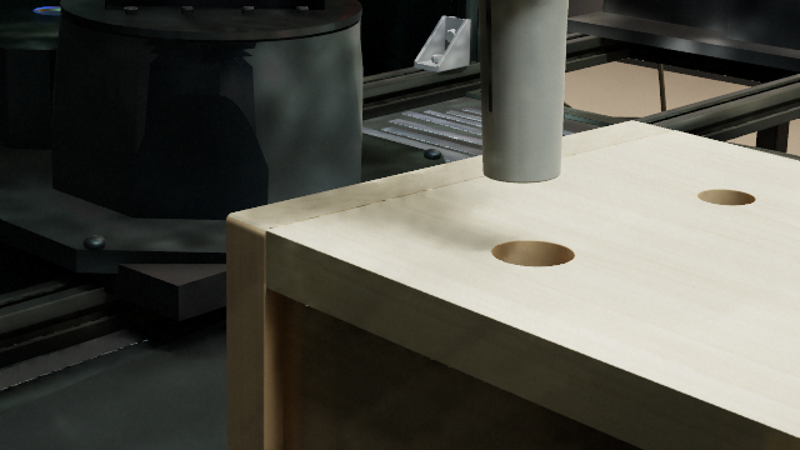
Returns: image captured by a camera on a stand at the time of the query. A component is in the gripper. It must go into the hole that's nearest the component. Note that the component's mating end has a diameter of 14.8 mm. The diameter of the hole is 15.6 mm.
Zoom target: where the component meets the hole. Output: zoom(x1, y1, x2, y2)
zoom(350, 0, 700, 350)
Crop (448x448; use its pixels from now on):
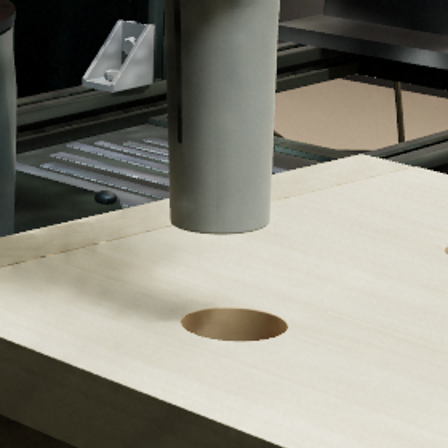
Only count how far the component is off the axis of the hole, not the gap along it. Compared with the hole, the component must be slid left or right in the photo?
Right
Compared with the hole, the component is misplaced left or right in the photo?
Left
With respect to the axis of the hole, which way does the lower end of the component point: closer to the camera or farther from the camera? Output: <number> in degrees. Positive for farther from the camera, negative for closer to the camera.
-1.3
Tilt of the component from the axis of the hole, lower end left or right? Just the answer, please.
Right
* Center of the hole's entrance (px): [234, 324]
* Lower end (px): [219, 222]
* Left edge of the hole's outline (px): [180, 321]
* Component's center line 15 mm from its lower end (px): [220, 120]
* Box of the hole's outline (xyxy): [181, 307, 287, 341]
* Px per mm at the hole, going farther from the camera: 2.2
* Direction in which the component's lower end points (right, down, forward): [0.01, 0.96, 0.28]
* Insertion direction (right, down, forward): [-0.02, 0.95, 0.30]
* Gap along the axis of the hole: 15 mm
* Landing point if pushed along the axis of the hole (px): [215, 323]
